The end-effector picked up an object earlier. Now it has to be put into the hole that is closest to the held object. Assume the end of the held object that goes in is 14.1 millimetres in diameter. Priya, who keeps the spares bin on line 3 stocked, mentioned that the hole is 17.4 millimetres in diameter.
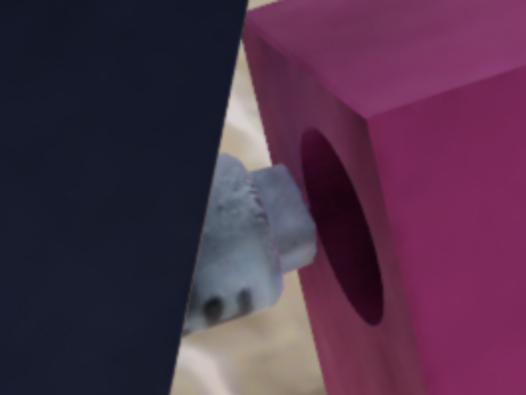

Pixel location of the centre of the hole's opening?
(341, 226)
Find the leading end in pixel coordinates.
(301, 211)
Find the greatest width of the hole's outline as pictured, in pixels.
210
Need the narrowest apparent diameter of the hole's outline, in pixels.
50
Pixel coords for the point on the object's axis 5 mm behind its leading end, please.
(246, 229)
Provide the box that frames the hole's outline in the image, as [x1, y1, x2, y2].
[300, 126, 383, 326]
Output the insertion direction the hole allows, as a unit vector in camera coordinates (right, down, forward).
[0.94, -0.30, 0.14]
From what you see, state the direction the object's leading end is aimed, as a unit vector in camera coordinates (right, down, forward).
[0.95, -0.30, 0.13]
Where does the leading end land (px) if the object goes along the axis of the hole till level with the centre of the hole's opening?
(317, 206)
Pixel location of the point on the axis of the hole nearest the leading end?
(324, 231)
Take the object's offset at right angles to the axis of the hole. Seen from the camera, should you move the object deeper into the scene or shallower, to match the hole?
Shallower
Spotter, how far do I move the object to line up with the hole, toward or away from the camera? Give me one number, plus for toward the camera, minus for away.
+5.6 mm
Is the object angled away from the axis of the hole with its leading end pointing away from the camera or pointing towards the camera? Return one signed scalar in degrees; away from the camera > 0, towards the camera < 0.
-1
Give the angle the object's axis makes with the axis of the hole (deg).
1
